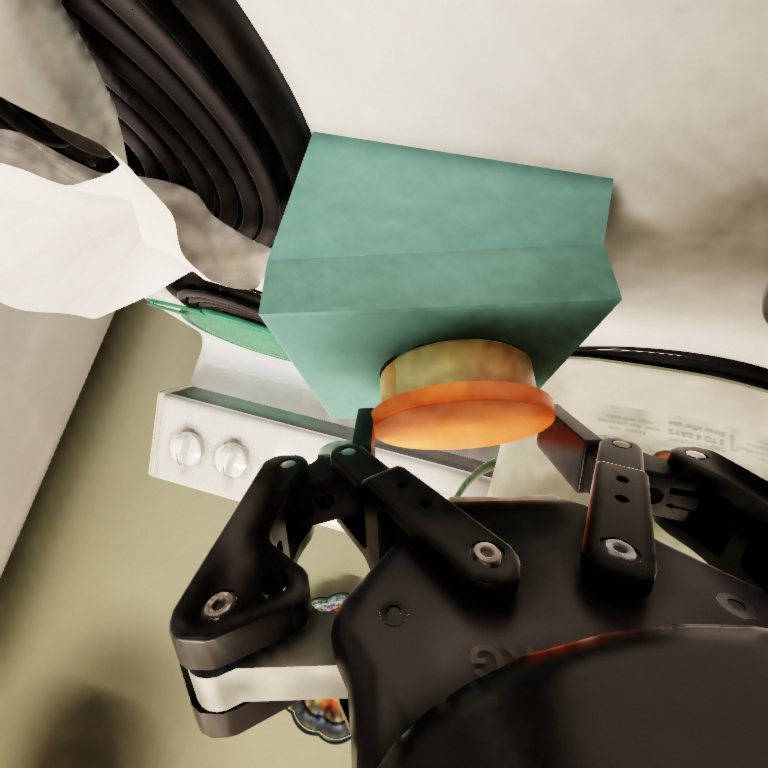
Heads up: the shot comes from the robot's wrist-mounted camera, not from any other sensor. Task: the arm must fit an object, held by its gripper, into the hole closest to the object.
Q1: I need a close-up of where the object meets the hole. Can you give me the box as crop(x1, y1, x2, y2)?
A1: crop(290, 250, 620, 580)
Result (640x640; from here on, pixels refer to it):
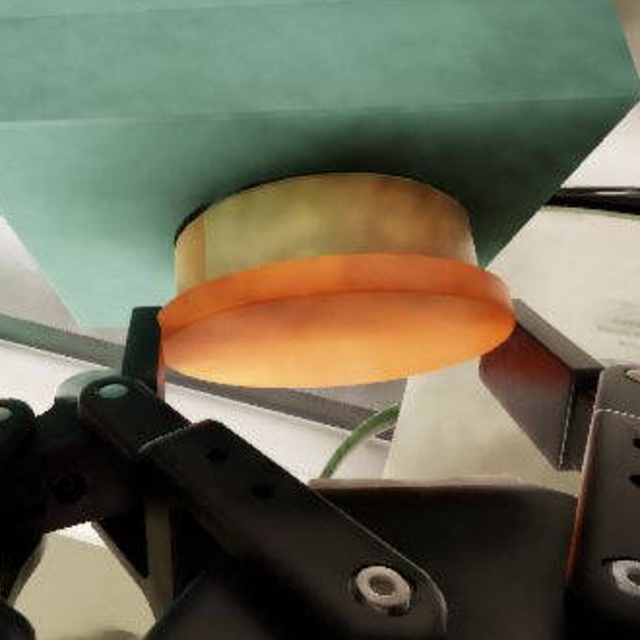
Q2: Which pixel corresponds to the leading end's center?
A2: (316, 241)
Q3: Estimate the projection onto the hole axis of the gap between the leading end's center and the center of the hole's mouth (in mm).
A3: 1.0 mm
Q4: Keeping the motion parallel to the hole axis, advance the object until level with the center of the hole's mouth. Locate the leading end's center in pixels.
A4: (315, 237)
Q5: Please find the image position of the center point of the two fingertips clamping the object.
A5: (315, 321)
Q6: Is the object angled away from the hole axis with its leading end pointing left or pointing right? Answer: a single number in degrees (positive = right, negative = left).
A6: -1
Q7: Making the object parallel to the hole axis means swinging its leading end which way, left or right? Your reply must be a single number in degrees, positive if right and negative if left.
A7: 1
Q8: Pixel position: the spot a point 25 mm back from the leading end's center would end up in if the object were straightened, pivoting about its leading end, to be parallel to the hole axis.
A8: (325, 340)
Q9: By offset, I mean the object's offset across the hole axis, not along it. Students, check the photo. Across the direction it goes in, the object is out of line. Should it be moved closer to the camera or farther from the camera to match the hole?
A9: Farther
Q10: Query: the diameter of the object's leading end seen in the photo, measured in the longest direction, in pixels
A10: 288 px
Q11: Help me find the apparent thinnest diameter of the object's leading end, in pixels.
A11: 117 px
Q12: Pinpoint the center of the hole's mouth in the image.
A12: (316, 243)
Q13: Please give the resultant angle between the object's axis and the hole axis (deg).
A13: 1 degree
